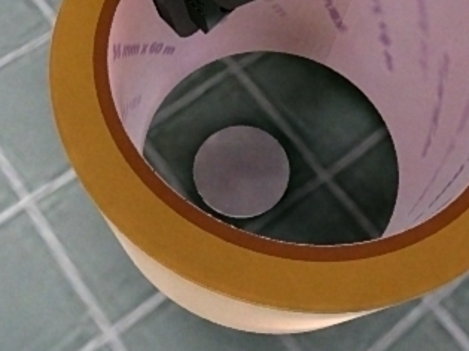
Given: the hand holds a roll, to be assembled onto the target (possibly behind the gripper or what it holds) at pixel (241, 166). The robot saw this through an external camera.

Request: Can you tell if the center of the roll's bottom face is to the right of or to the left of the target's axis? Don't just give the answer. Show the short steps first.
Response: Leading end at (272, 160), target at (241, 166)
Gap along the axis ≈ 4.8 mm
Pushed straight on, it lands at (271, 166)
Its miss has a component of 30.1 px to the right
Scale that way ≈ 3.4 px/mm
Offset = 30.1 / 3.4 = 8.9 mm
Final answer: Right
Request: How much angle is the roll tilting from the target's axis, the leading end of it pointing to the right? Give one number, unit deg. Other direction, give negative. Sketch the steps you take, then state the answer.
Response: Leading end at (272, 160)
50 mm back along its center line: (306, 63)
If it were straight, that would be at (286, 69)
The difference has a component of 19.4 px to the right
At about 5.19 px/mm, that's 19.4 / 5.19 = 3.7 mm
Its back end leans asin(3.7 / 50) = 4° that way, so its leading end points to the left
Final answer: -4
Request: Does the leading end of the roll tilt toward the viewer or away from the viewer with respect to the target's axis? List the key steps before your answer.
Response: Leading end at (272, 160)
50 mm back along its center line: (306, 63)
If it were straight, that would be at (286, 69)
The difference has a component of 8.0 px away from the viewer
At about 4.52 px/mm, that's 8.0 / 4.52 = 1.8 mm
Its back end leans asin(1.8 / 50) = 2° that way, so its leading end points toward the viewer
Final answer: Toward
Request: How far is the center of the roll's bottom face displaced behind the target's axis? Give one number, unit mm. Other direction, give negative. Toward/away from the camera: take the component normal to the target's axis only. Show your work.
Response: Leading end at (272, 160), target at (241, 166)
Gap along the axis ≈ 4.8 mm
Pushed straight on, it lands at (271, 166)
Its miss has a component of 2.6 px away from the viewer
Scale that way ≈ 3.19 px/mm
Offset = 2.6 / 3.19 = 0.8 mm
Final answer: 0.8
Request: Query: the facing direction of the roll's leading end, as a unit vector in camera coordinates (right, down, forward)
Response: [-0.09, 0.36, 0.93]
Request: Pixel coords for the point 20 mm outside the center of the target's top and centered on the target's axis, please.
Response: (241, 140)
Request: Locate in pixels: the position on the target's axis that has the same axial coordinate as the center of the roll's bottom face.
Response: (241, 161)
